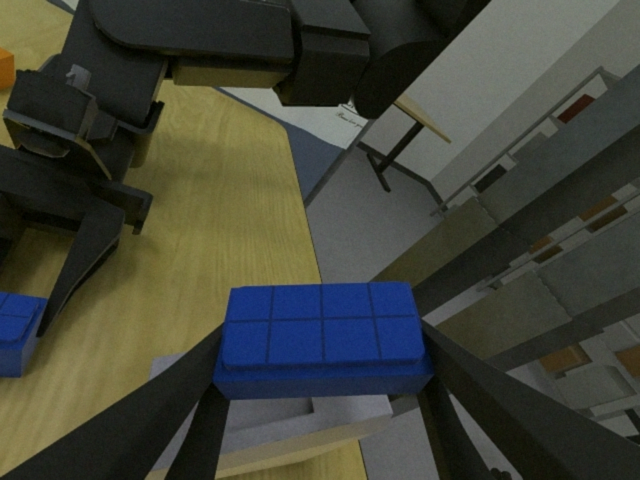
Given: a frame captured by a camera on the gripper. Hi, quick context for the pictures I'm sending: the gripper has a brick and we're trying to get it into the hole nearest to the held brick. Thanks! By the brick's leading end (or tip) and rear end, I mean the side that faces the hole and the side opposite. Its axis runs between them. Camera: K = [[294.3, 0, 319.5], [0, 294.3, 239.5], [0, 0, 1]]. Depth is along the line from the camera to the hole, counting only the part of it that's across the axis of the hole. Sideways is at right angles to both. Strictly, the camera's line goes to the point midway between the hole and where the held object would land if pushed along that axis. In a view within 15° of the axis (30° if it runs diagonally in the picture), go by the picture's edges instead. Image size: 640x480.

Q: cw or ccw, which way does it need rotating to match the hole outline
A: ccw
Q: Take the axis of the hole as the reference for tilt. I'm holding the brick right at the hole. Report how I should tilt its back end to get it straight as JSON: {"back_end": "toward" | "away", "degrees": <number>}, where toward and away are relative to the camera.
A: {"back_end": "away", "degrees": 4}
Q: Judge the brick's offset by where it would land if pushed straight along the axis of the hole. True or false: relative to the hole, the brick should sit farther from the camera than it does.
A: True
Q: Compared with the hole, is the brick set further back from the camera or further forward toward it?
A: Further forward
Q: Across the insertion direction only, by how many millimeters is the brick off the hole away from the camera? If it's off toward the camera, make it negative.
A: -24.9 mm
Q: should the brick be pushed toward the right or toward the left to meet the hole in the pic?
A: toward the left
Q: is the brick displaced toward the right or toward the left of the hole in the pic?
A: toward the right
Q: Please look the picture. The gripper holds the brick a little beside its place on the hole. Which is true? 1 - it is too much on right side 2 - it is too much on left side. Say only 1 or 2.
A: 1
